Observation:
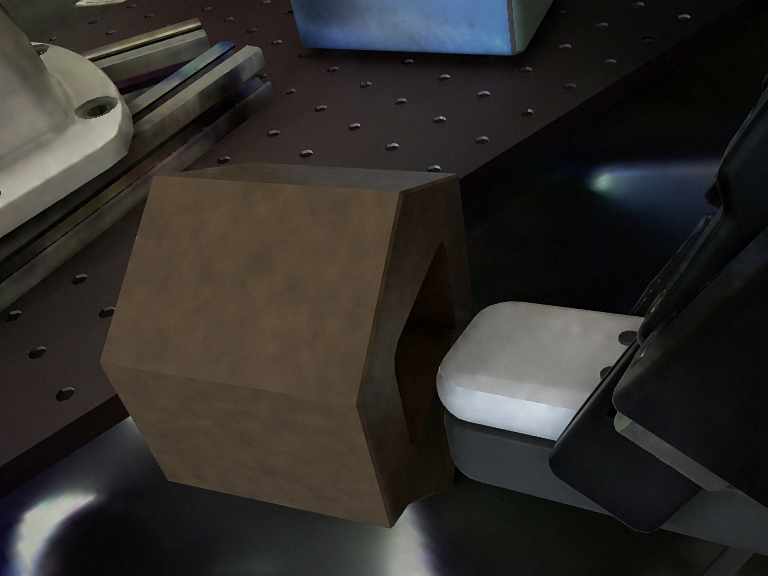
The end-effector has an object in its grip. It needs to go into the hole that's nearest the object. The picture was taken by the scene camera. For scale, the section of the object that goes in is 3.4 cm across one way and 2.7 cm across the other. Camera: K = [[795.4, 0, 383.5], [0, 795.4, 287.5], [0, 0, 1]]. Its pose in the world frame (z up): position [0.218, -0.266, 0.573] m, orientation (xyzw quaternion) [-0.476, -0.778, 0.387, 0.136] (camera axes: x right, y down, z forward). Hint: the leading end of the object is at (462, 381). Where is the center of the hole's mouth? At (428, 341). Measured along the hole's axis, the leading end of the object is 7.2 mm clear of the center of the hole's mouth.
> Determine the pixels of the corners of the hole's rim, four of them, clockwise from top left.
(443, 232), (456, 329), (412, 453), (391, 356)
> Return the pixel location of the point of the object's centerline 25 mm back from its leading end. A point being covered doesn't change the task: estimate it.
(571, 402)
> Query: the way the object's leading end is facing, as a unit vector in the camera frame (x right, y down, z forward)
[-0.85, -0.11, 0.51]
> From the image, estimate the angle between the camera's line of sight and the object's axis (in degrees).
66 degrees
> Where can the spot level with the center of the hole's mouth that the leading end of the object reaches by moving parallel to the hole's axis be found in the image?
(432, 377)
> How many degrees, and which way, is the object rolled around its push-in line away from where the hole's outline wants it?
9° clockwise.
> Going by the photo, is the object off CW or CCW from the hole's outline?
It's off 9° CW.
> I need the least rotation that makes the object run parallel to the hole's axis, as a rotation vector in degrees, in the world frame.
[-7, -2, 9]
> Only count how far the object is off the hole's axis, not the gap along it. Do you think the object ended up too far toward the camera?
No
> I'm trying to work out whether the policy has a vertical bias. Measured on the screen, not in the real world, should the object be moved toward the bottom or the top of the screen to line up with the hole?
Top
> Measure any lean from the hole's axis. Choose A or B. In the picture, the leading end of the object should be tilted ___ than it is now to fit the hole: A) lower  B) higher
A
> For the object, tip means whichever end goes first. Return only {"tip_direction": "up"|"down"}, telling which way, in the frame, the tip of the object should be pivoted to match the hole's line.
{"tip_direction": "down"}
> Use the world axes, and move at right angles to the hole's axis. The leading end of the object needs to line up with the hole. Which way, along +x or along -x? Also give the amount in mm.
-x, 1 mm
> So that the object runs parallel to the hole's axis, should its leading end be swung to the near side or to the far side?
Near side
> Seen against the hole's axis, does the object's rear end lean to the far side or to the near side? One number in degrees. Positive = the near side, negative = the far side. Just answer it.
+11
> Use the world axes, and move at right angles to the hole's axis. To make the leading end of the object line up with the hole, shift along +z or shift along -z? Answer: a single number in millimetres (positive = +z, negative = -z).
+10
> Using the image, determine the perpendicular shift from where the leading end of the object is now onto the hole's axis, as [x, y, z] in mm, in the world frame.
[-1.4, -0.3, 10.3]
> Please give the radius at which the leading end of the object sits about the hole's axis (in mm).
10 mm
